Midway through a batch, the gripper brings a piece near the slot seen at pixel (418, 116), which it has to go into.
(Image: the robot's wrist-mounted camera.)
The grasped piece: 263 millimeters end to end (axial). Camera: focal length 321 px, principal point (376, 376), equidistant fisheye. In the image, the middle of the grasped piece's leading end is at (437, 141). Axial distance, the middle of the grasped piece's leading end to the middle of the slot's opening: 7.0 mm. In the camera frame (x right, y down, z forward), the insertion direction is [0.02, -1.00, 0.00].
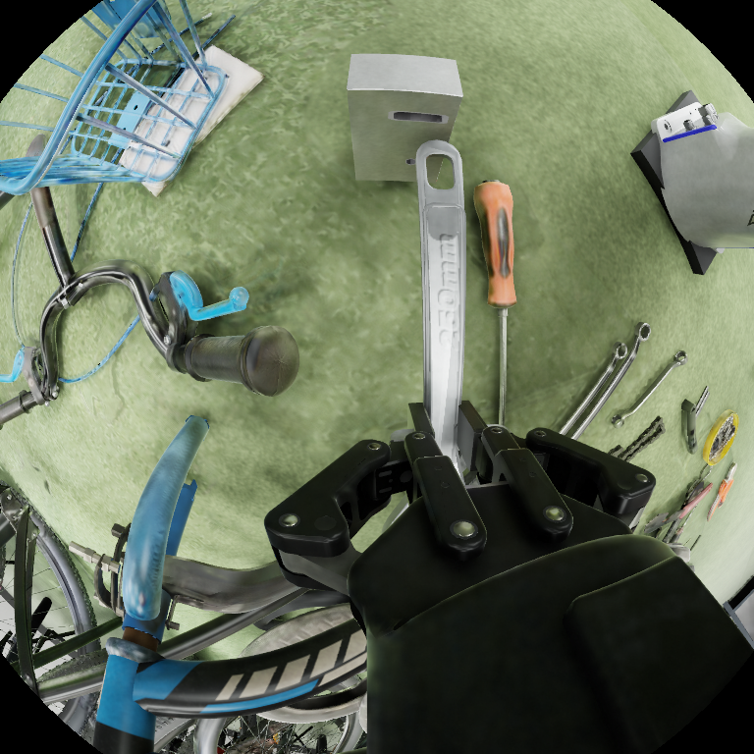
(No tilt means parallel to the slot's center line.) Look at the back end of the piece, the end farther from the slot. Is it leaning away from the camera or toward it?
Away
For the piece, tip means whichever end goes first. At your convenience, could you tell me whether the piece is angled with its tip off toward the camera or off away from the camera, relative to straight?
Toward
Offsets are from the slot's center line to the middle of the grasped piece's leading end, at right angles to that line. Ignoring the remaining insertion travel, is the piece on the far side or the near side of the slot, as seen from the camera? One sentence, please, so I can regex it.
It is on the far side.
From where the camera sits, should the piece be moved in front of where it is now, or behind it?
in front
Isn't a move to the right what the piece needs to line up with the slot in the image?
No
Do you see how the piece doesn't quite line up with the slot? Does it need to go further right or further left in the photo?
It needs to go further left.
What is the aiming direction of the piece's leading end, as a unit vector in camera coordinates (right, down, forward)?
[-0.01, -0.98, -0.20]
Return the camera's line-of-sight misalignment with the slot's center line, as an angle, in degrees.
44
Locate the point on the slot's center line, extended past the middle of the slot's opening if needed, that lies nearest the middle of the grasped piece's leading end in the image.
(419, 125)
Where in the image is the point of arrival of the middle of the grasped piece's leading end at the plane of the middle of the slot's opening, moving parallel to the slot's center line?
(436, 132)
